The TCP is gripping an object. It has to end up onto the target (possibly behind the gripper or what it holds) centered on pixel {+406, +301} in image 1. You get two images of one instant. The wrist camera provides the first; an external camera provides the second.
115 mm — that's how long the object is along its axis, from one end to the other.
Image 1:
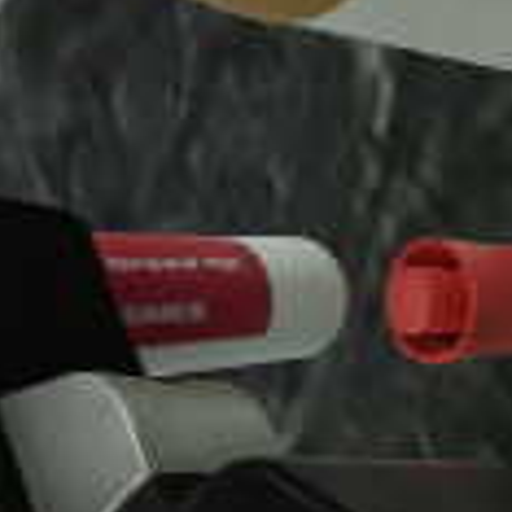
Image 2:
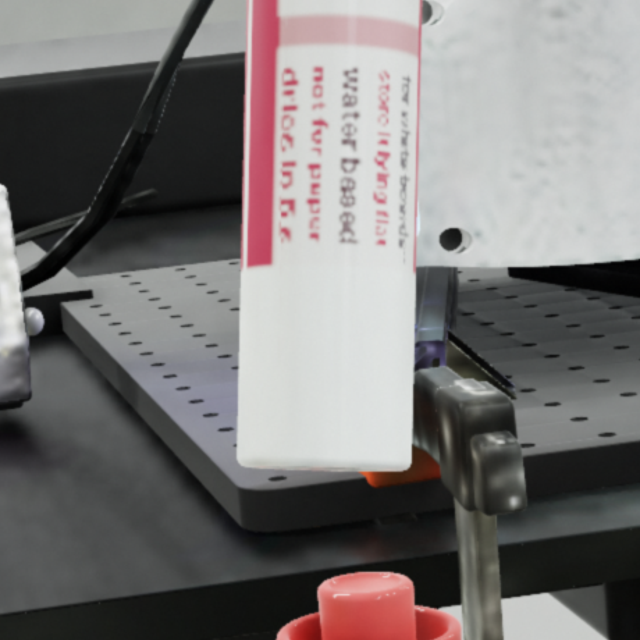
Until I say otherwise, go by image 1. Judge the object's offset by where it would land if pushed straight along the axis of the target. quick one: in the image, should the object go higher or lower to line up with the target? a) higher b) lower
b
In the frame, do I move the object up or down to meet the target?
down
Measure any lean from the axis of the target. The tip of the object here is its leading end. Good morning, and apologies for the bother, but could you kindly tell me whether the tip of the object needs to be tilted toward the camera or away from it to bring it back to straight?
Toward
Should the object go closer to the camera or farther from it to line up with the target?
Closer
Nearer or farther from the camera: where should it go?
nearer
